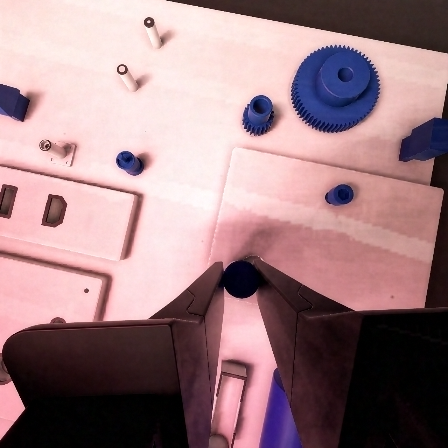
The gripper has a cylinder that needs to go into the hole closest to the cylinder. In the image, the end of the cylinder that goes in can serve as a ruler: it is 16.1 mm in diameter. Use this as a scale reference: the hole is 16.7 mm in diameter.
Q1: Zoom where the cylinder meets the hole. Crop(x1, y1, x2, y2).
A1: crop(180, 230, 280, 330)
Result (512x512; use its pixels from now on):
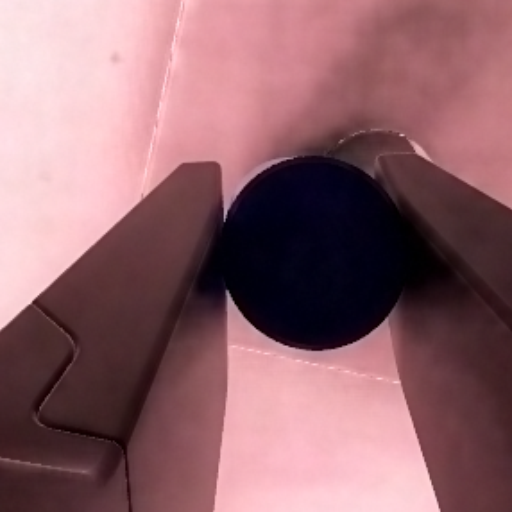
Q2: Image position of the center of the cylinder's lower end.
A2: (289, 220)
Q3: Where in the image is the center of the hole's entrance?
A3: (377, 193)
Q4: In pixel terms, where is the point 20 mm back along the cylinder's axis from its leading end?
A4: (295, 229)
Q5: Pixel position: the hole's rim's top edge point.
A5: (377, 129)
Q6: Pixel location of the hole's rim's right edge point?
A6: (440, 193)
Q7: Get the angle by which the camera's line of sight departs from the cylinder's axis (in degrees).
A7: 3.5 degrees
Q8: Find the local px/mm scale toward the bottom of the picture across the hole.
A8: 7.5
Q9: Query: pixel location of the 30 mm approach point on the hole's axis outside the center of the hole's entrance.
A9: (414, 239)
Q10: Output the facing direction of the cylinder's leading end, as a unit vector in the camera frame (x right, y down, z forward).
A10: [0.02, 0.18, 0.98]
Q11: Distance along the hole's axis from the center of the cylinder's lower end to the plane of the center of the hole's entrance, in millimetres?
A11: Unclear from nearly end-on: probably 2 to 17 mm. A look from the side would settle it.
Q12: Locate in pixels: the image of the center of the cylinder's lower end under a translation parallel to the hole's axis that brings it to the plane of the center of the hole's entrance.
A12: (287, 213)
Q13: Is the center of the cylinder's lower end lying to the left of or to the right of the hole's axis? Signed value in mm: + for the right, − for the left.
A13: -12
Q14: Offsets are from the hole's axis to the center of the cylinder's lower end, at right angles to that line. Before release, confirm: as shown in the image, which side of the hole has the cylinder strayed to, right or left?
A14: Left
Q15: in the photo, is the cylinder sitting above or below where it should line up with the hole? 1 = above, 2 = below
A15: 2
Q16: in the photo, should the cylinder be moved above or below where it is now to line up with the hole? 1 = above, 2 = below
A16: 1
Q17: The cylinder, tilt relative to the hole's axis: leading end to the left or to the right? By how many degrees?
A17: right, 0.5 degrees
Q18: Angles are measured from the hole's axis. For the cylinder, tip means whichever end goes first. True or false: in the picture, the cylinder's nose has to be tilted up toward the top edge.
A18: True
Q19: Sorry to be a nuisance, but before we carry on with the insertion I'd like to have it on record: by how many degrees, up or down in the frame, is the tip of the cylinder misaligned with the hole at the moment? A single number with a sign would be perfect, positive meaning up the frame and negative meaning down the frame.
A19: -8.0°
